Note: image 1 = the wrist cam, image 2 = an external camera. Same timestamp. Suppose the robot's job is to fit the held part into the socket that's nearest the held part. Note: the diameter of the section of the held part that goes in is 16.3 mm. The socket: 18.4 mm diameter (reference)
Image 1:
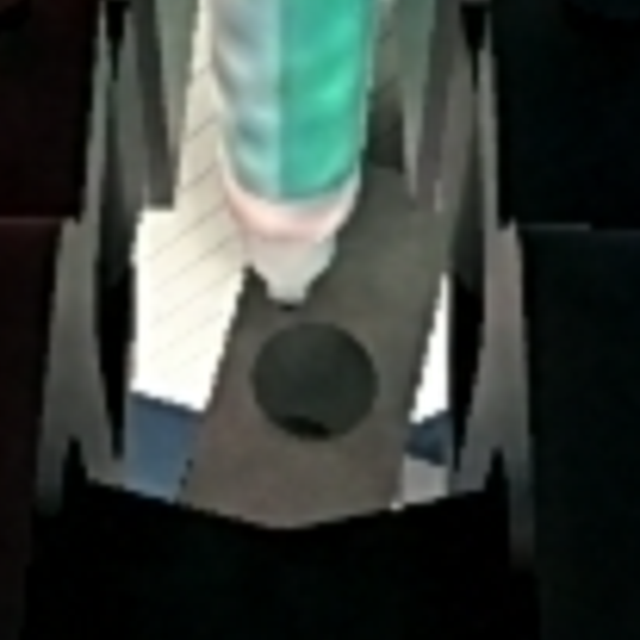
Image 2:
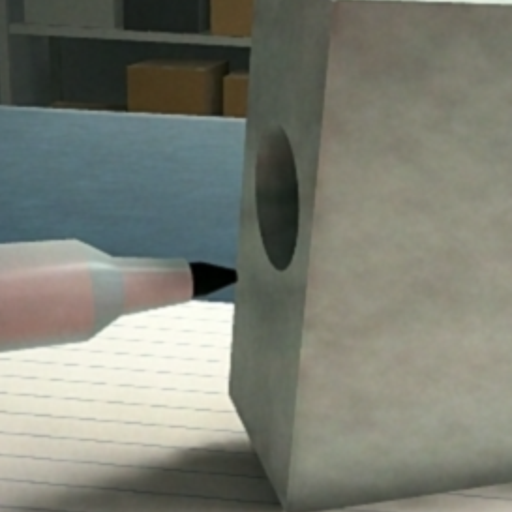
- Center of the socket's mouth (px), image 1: (314, 380)
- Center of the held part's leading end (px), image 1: (288, 306)
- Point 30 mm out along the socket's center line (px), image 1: (338, 286)
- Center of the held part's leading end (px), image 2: (235, 275)
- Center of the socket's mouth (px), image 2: (276, 196)
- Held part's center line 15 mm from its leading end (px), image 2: (107, 288)
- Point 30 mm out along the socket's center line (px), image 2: (15, 205)
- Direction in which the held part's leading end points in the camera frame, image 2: [0.85, -0.11, 0.52]
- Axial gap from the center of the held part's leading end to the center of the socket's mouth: 6.3 mm
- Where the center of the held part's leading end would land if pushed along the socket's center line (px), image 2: (286, 272)
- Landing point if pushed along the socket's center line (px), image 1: (284, 325)
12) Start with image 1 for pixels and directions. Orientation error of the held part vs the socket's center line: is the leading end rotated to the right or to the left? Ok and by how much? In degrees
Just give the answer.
Right, 4°
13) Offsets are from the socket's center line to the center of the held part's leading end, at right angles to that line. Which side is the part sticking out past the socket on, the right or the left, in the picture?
left
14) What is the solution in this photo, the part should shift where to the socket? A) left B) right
B
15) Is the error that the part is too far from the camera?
Yes
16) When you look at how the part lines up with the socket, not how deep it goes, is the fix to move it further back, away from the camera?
No
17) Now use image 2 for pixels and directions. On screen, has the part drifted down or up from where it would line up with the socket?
Down
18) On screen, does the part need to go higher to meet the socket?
Yes
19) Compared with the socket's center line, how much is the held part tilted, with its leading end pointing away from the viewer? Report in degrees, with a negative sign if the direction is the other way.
4
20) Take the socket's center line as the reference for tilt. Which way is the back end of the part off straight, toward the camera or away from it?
Toward the camera, by 4°.
